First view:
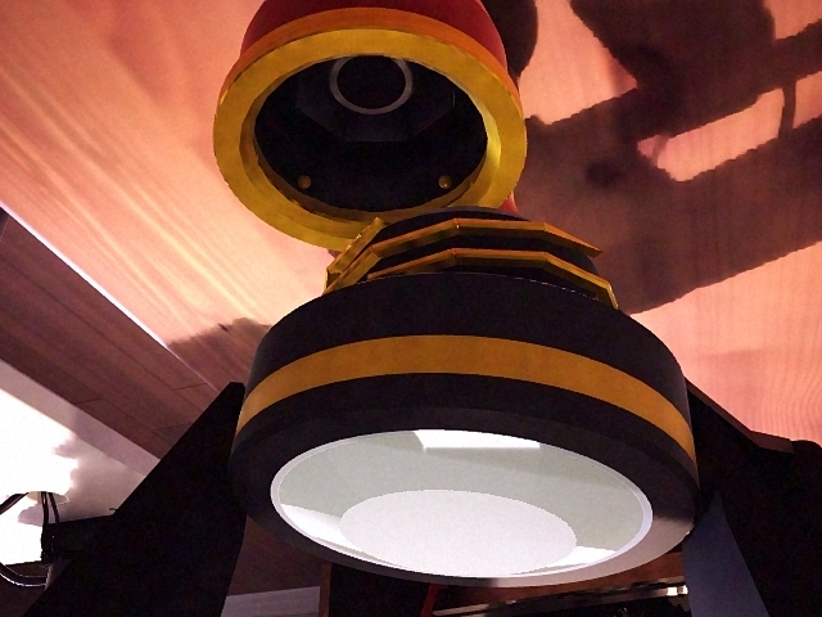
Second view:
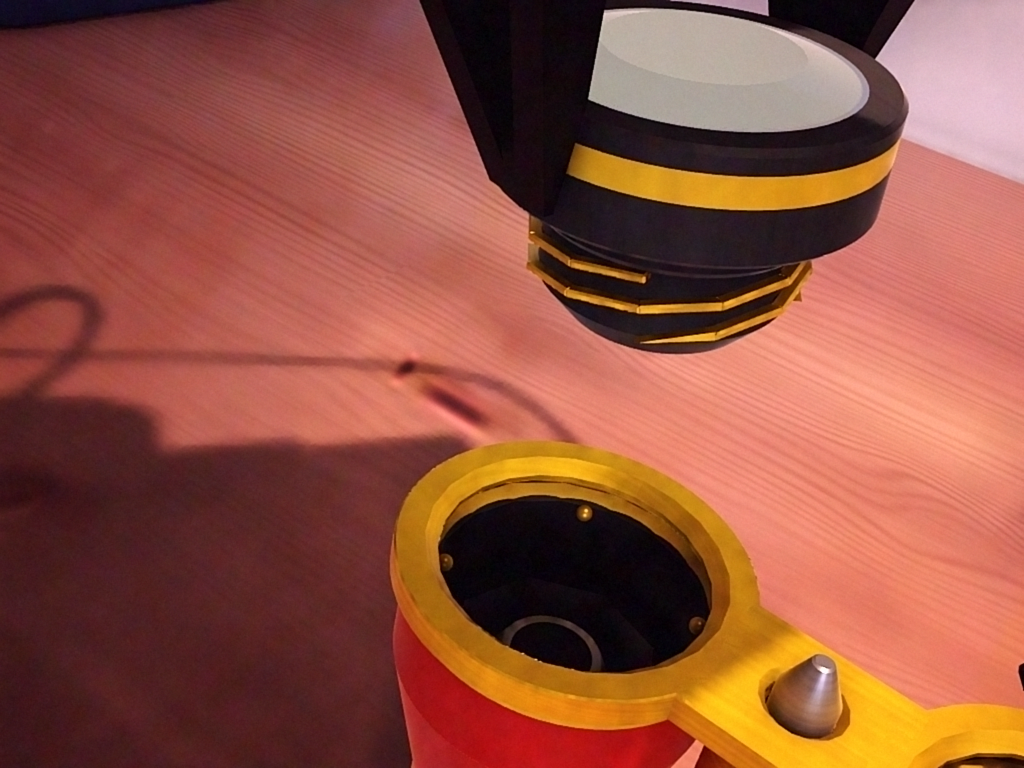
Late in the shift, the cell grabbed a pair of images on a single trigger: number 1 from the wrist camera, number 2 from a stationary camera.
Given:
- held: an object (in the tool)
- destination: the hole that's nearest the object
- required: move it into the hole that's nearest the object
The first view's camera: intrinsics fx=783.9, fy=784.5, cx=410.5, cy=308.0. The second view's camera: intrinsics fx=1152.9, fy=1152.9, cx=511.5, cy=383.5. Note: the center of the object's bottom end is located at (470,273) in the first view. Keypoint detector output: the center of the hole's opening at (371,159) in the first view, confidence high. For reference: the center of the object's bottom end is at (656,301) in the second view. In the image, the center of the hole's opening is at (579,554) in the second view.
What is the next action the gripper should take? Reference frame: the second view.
Tilt the object's tail end 5.2° to the right and 2.9° further from the camera, pivoting on its leading end. Move the object 19 mm nearer to the camera. Then guide it straight in.
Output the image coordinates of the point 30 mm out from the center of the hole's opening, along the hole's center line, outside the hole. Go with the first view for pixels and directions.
(367,302)
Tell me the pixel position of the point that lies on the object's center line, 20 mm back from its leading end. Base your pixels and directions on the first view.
(463,400)
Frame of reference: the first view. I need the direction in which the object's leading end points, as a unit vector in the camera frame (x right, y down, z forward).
[0.09, -0.81, 0.58]
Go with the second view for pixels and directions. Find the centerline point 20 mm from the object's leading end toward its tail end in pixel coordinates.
(679,173)
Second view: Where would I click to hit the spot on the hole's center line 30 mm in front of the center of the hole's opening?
(628,385)
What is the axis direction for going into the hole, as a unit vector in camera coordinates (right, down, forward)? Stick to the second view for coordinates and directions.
[-0.18, 0.82, 0.55]
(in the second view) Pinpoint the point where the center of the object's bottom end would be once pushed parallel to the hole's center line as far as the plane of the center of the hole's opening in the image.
(604,480)
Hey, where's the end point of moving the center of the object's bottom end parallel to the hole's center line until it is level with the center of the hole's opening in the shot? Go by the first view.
(459,107)
